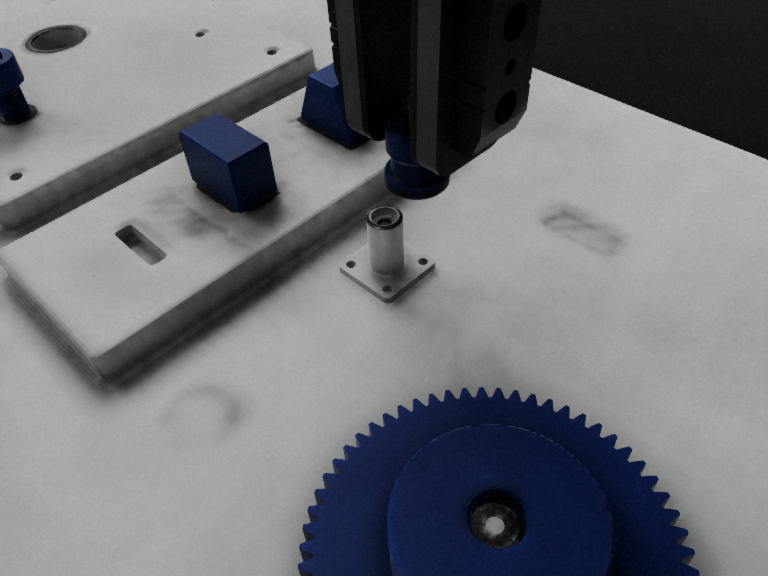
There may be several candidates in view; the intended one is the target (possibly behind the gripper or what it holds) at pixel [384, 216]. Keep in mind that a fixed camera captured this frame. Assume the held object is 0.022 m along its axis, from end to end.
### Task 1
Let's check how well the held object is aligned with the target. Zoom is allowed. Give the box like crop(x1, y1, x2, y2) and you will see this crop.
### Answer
crop(290, 90, 480, 280)
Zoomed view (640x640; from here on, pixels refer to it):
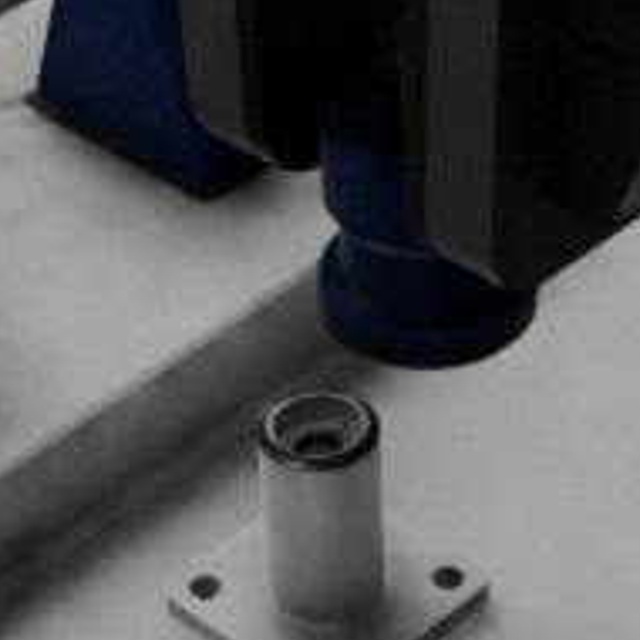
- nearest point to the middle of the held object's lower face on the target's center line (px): (311, 329)
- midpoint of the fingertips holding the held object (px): (457, 49)
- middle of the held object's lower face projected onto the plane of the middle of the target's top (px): (428, 400)
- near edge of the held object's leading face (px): (431, 374)

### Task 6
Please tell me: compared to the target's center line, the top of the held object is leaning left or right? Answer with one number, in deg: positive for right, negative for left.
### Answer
1
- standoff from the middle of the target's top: 8.1 mm
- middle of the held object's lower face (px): (427, 305)
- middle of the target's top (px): (317, 424)

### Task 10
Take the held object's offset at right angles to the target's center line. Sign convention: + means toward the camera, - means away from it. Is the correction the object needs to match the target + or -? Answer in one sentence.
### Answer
The correction is +.

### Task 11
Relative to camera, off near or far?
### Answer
Far
